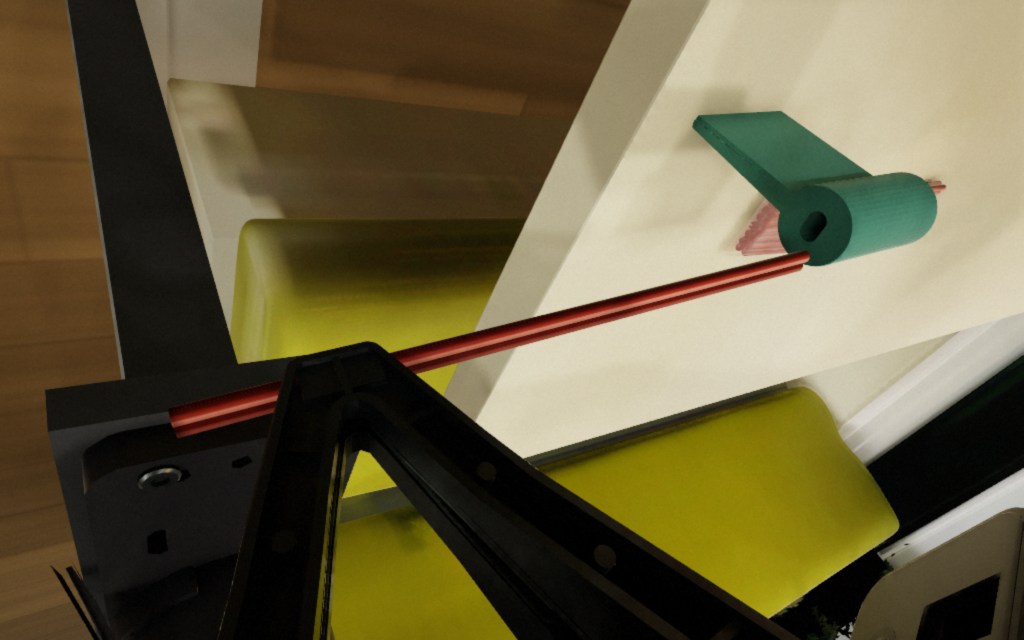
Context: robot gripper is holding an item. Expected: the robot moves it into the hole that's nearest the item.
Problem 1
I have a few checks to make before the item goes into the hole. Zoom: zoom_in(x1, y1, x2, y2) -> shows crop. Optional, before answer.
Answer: zoom_in(720, 180, 900, 360)
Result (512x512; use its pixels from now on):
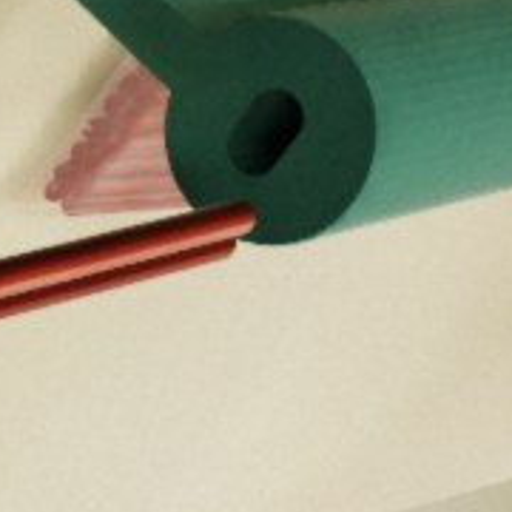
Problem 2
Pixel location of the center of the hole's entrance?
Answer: [264, 132]
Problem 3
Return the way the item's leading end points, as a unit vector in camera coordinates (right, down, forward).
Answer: [0.88, -0.22, 0.42]
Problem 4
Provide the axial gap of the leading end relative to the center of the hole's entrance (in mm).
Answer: 10.3 mm
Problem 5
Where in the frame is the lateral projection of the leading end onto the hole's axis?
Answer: [186, 148]
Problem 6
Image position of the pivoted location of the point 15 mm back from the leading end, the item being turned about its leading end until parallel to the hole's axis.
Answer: [107, 259]
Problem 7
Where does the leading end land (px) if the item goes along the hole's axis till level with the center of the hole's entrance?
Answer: [307, 211]
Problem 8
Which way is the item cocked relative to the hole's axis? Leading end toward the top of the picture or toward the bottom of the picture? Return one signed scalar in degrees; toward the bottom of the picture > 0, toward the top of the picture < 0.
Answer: -0.8
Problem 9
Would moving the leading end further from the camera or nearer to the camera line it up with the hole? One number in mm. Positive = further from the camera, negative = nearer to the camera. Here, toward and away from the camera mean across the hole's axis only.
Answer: 2.4
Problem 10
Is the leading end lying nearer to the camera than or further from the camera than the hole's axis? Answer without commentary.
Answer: Nearer
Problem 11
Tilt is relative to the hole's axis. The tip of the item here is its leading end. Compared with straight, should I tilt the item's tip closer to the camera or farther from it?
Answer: Farther from the camera.
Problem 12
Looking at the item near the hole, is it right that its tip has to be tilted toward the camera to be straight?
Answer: No
